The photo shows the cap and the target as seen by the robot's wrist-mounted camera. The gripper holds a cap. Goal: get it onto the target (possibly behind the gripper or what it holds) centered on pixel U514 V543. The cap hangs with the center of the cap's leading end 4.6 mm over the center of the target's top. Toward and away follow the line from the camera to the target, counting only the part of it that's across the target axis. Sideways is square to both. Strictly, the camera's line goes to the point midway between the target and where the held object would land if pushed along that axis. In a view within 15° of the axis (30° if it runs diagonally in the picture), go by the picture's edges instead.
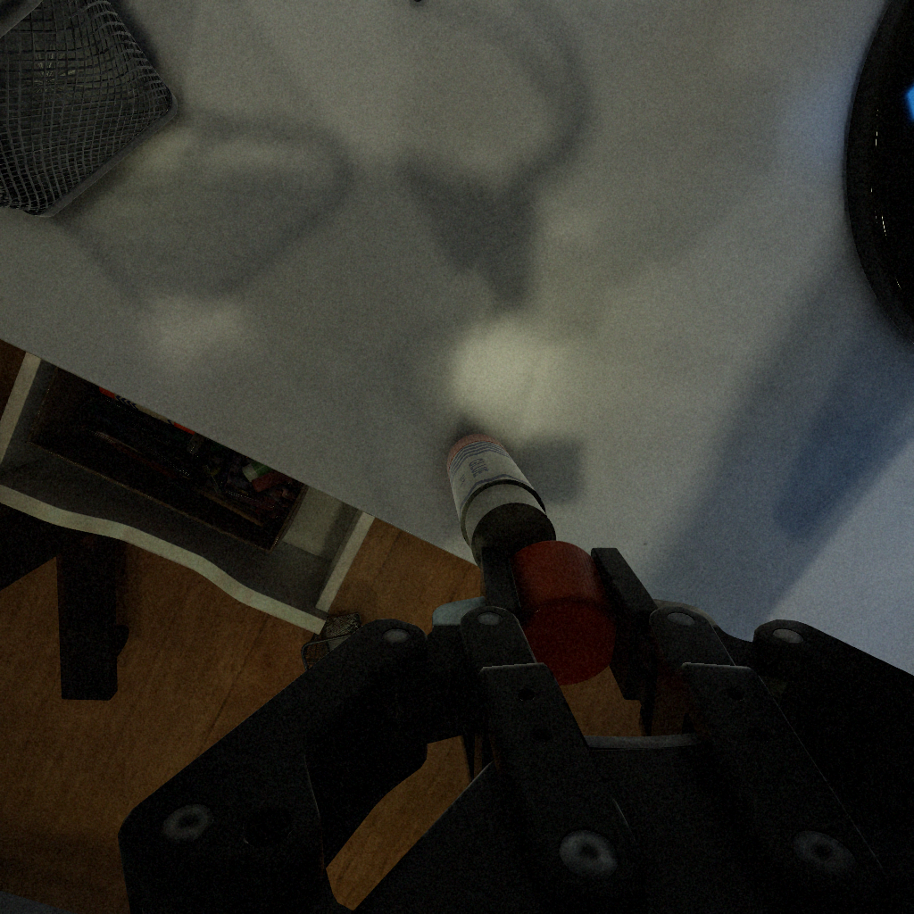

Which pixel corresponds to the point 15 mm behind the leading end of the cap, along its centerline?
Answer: (558,618)
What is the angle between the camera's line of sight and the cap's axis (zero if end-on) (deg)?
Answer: 37
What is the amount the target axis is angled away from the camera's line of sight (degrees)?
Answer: 23
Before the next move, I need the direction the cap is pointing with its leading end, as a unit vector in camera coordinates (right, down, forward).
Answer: [-0.02, -0.41, 0.91]
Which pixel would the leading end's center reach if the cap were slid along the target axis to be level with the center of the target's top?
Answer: (545,575)
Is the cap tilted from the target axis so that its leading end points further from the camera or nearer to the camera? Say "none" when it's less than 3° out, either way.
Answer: Nearer
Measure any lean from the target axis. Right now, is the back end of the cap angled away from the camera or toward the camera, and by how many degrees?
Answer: Away from the camera, 9 degrees
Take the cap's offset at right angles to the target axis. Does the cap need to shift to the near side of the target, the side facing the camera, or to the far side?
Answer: near
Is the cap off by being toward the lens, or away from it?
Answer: Away from the lens, 13 mm.
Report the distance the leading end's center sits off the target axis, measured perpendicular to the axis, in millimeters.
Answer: 13
